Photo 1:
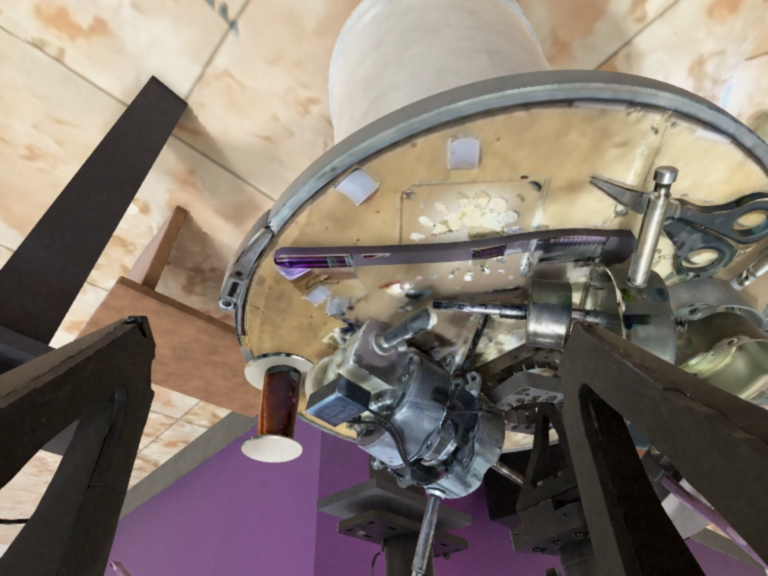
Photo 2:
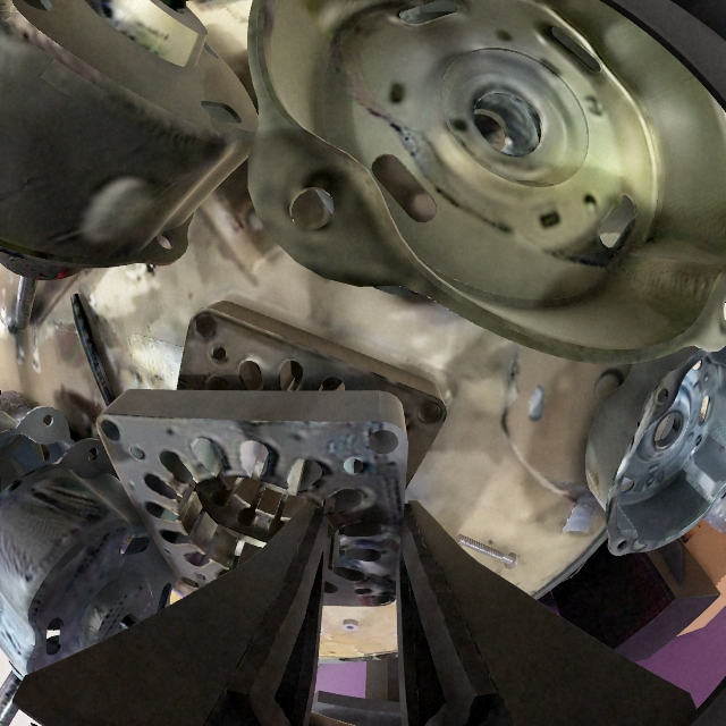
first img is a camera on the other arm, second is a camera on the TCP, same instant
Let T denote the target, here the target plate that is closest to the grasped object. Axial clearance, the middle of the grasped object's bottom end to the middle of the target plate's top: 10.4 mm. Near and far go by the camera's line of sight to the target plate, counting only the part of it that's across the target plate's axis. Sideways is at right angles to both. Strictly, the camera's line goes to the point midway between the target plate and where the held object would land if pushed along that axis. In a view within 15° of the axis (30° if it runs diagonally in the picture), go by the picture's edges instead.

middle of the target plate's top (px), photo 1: (534, 383)
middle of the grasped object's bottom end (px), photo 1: (528, 399)
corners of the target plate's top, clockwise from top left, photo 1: (468, 384), (554, 343), (598, 382), (517, 416)
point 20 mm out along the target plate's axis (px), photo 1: (541, 406)
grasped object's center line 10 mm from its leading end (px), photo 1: (531, 411)
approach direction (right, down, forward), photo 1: [-0.04, -0.72, 0.69]
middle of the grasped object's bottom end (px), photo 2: (267, 505)
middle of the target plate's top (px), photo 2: (281, 464)
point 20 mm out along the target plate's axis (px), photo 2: (264, 508)
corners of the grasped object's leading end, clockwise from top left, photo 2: (116, 388), (405, 389), (393, 577), (194, 562)
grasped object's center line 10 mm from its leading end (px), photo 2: (259, 532)
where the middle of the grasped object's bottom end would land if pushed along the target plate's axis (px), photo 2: (275, 484)
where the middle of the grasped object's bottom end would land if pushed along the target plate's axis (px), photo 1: (525, 387)
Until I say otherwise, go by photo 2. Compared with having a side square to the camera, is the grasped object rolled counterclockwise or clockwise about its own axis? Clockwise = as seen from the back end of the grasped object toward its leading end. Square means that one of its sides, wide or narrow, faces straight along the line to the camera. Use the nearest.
counterclockwise
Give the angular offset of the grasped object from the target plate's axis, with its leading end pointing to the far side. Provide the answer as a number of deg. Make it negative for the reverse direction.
-5
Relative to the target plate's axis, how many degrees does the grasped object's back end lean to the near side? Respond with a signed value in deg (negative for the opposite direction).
-5
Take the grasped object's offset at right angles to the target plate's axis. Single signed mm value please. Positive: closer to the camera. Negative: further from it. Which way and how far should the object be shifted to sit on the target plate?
8
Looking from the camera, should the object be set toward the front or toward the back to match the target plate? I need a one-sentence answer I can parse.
It should be set toward the front.
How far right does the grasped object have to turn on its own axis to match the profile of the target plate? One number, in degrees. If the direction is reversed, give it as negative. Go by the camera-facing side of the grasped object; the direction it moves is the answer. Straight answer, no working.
23
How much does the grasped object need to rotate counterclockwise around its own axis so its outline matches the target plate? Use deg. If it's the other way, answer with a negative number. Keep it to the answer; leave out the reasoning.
-23
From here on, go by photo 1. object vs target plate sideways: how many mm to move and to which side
8 mm, right
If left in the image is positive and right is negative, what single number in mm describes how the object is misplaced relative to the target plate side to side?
+8 mm
